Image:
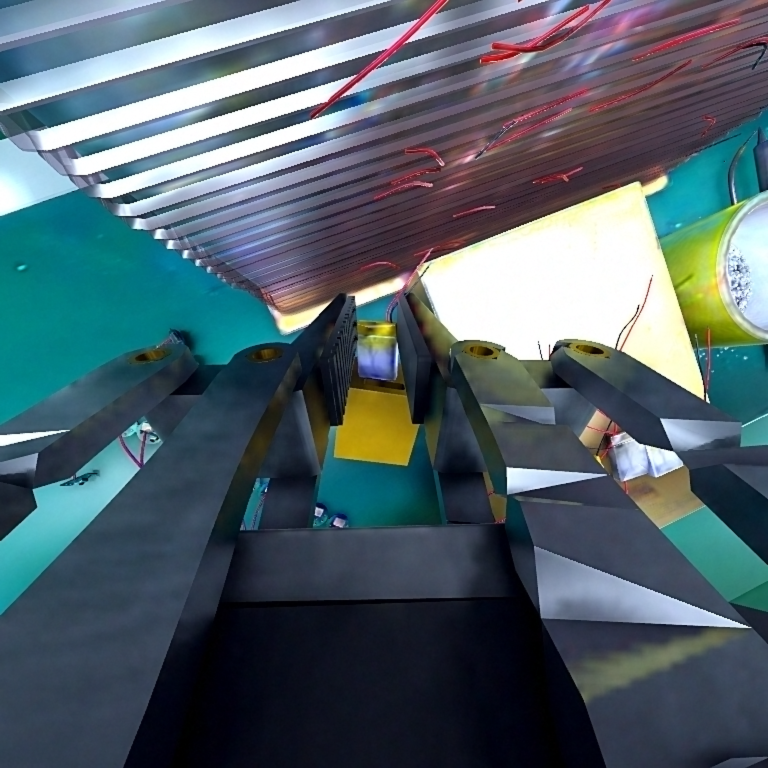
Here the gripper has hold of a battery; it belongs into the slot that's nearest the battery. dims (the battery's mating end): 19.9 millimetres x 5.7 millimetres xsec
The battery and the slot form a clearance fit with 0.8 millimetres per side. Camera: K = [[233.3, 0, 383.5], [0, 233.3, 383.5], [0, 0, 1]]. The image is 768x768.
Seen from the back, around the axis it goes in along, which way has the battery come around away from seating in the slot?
Clockwise
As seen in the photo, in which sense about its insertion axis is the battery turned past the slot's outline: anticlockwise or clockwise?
clockwise
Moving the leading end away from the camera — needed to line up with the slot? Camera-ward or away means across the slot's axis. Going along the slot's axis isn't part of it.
no
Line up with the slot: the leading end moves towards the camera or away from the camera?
towards
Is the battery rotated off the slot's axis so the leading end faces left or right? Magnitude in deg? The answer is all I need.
right, 10°
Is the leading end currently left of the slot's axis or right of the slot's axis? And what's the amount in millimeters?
left, 4.0 mm
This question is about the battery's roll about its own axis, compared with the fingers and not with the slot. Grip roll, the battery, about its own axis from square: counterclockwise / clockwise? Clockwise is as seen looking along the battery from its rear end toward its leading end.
clockwise
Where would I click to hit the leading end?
(377, 377)
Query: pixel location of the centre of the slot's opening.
(384, 384)
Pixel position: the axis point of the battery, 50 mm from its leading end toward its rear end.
(375, 272)
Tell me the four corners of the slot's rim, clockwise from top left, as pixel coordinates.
(364, 378), (404, 384), (405, 390), (363, 384)
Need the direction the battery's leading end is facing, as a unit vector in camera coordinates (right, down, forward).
[0.01, 0.88, 0.48]
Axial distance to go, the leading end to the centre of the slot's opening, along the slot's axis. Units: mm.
1.7 mm
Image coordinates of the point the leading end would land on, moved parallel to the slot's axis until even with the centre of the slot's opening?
(377, 380)
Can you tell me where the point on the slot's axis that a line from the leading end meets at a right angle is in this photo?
(384, 381)
